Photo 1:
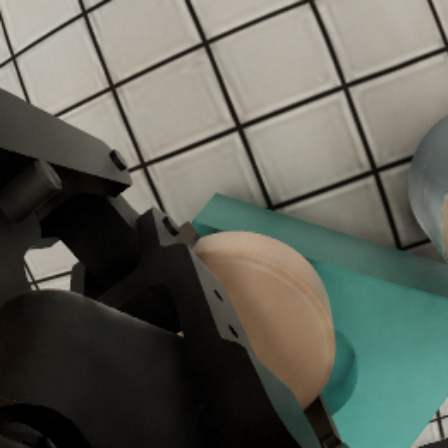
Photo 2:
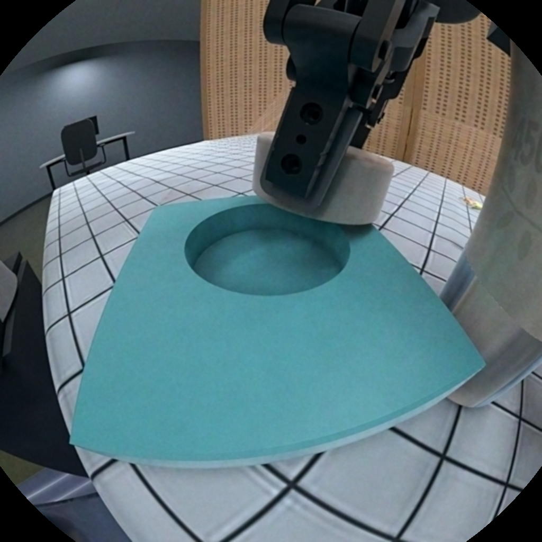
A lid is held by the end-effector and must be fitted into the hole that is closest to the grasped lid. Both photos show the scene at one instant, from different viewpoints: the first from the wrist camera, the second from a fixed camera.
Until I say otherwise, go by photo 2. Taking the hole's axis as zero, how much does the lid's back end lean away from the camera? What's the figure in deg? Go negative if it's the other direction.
3

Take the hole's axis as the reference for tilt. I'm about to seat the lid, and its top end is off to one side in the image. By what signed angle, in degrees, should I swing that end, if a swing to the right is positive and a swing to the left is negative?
-7°

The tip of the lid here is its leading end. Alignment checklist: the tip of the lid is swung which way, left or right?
left

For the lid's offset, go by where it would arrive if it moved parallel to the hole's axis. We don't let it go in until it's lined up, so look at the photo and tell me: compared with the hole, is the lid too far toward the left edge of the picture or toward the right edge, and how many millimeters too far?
Toward the right edge, 20.5 mm

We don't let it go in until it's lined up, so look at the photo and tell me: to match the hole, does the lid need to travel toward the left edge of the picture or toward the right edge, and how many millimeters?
Toward the left edge, 20.5 mm

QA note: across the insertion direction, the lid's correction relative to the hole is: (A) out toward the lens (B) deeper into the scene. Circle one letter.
A

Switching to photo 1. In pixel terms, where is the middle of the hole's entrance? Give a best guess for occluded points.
[274, 375]

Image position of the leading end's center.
[239, 318]

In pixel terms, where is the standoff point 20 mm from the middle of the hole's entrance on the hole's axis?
[268, 409]

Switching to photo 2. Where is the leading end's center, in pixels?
[316, 194]

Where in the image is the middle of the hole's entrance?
[267, 235]

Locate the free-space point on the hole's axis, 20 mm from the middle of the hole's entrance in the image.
[267, 189]

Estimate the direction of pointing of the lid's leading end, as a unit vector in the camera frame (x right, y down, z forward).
[-0.13, 0.78, 0.61]

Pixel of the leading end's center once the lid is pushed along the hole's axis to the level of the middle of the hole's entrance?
[314, 210]

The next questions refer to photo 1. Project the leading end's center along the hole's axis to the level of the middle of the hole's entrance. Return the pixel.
[243, 305]
